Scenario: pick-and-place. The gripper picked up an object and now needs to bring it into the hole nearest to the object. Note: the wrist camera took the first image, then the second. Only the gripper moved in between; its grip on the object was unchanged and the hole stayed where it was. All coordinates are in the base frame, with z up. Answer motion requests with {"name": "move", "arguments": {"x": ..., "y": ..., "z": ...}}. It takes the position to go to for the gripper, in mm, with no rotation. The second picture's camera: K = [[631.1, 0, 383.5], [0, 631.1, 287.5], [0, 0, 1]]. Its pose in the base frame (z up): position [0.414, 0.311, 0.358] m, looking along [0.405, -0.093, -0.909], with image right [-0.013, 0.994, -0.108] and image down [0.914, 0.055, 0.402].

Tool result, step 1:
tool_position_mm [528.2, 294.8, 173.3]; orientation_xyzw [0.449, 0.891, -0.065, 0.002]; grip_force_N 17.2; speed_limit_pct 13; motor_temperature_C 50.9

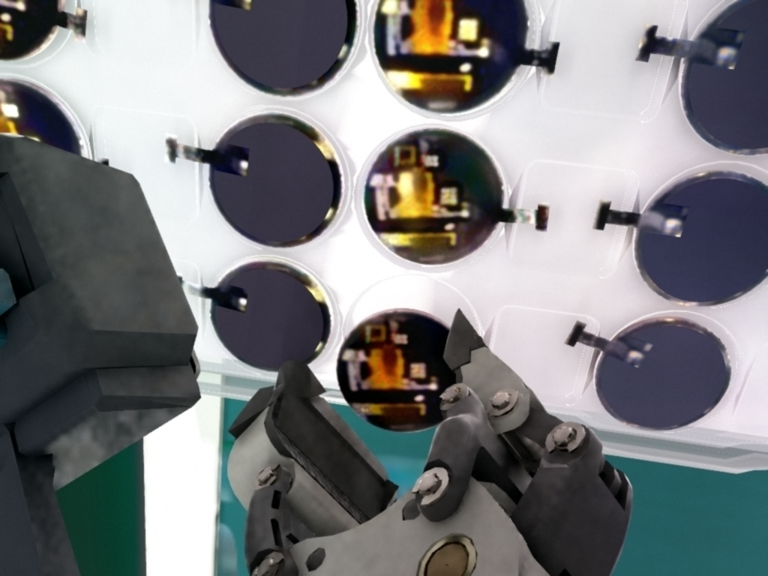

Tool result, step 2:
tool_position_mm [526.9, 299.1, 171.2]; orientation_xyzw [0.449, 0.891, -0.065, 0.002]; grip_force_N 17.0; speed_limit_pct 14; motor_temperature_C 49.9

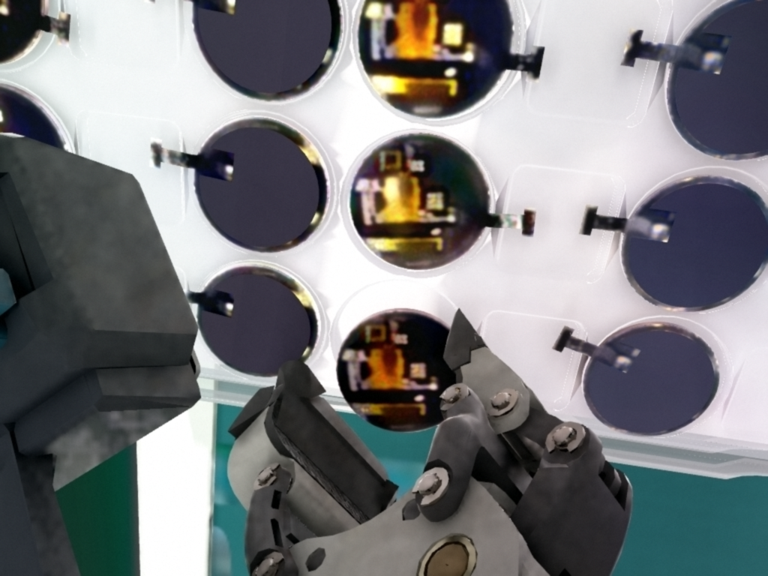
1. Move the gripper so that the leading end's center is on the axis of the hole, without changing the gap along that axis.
{"name": "move", "arguments": {"x": 523.3, "y": 296.8, "z": 171.2}}

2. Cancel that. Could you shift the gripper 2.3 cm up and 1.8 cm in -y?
{"name": "move", "arguments": {"x": 526.9, "y": 281.1, "z": 194.2}}

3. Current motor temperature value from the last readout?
49.9 C
